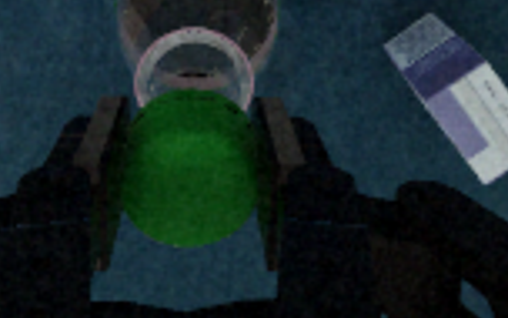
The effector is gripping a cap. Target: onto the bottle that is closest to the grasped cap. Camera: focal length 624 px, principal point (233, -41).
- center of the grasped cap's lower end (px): (191, 146)
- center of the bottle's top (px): (192, 112)
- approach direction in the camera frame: [-0.04, -0.22, 0.97]
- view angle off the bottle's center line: 27°
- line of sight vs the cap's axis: 34°
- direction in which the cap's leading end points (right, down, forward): [-0.05, -0.30, 0.95]
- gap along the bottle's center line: 12.3 mm
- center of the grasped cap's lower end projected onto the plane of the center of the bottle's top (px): (192, 121)
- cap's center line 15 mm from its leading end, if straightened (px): (189, 182)
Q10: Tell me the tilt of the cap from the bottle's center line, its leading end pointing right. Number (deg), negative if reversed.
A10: -1
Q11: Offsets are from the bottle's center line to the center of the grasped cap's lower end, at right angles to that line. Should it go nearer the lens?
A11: Yes
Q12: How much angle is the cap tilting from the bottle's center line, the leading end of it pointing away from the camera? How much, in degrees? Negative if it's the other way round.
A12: -5
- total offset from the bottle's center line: 2.4 mm
